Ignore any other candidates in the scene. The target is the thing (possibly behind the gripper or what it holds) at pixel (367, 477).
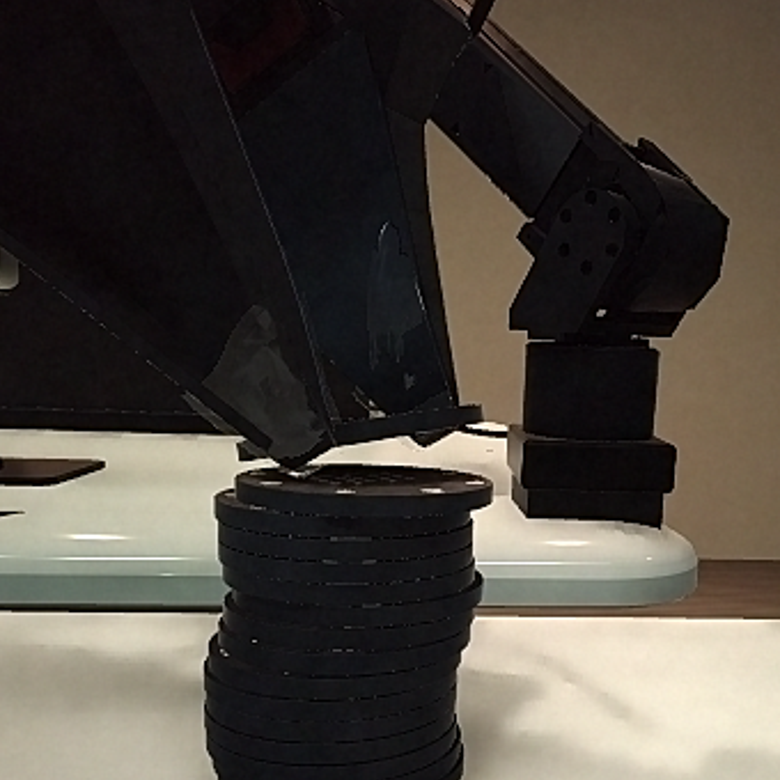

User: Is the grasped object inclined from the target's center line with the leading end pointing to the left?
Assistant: no

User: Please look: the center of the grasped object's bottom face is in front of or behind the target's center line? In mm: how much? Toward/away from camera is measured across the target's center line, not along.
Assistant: Hard to tell from this view: probably between 4.0 mm behind and 17.0 mm behind. I'd look again from closer, or from another side.

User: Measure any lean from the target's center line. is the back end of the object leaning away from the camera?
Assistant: yes

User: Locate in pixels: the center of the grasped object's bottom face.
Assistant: [364, 442]

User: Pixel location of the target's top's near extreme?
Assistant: [367, 495]

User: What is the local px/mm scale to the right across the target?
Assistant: 6.7

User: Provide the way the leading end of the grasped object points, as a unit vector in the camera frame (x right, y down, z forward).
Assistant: [0.16, 0.98, 0.10]

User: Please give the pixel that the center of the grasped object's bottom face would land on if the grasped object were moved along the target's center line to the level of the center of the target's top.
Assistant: [364, 472]

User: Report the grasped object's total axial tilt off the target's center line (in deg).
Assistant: 12
